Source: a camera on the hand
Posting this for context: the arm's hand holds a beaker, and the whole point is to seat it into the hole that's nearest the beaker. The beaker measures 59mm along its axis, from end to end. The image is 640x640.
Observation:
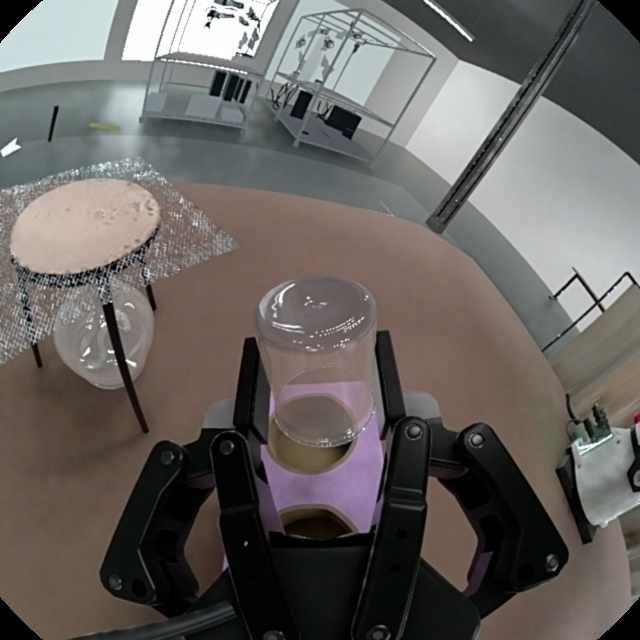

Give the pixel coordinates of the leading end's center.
(324, 401)
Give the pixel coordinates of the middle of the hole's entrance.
(310, 430)
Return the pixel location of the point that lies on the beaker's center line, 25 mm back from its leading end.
(320, 366)
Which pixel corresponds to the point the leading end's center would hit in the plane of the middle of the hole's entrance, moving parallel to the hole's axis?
(329, 434)
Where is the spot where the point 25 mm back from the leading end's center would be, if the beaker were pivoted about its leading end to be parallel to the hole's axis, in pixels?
(319, 368)
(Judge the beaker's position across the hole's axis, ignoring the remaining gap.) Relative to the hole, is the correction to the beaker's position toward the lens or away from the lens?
Away from the lens
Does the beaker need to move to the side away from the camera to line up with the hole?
Yes
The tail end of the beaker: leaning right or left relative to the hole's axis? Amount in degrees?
1° right
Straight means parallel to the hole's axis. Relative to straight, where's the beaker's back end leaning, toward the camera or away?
It's leaning away from the camera.
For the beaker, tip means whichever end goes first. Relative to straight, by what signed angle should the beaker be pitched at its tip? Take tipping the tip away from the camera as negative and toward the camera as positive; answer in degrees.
-2°
